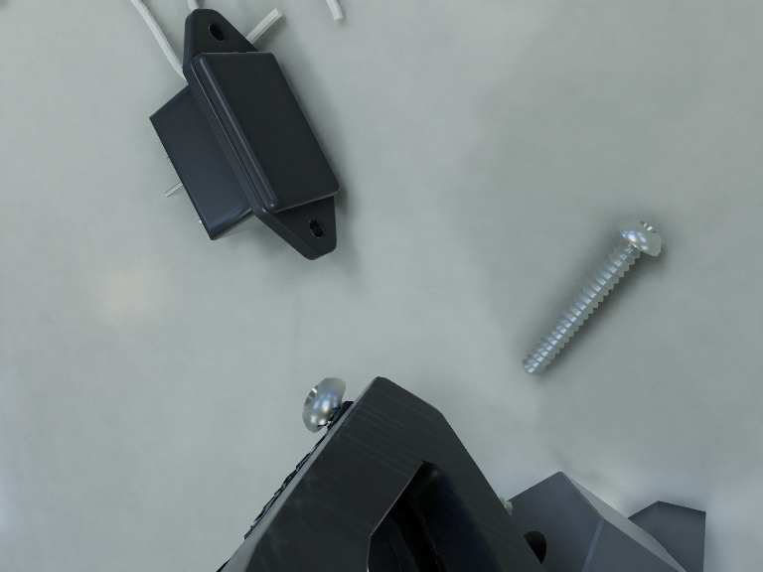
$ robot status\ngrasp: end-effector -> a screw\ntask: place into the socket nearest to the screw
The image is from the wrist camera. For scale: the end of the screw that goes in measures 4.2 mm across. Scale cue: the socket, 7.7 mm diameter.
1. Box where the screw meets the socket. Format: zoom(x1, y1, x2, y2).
zoom(450, 392, 630, 572)
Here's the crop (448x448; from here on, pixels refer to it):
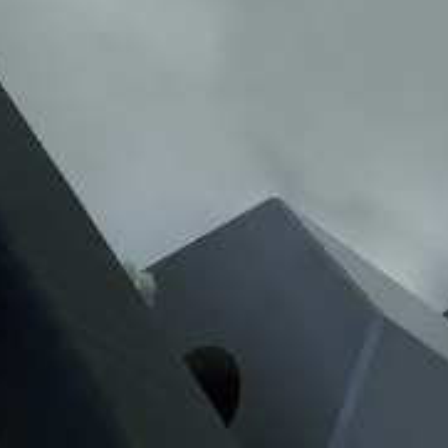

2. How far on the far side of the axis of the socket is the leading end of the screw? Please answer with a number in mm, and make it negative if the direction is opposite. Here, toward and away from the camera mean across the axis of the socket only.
-3.5

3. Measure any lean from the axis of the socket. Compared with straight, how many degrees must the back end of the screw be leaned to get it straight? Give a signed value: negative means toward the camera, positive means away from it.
-5°

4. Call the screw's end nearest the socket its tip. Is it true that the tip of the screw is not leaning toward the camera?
No
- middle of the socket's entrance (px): (193, 405)
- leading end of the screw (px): (144, 313)
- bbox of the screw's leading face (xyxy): [120, 280, 169, 347]
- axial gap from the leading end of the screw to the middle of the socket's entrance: 8.6 mm
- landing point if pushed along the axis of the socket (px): (249, 384)
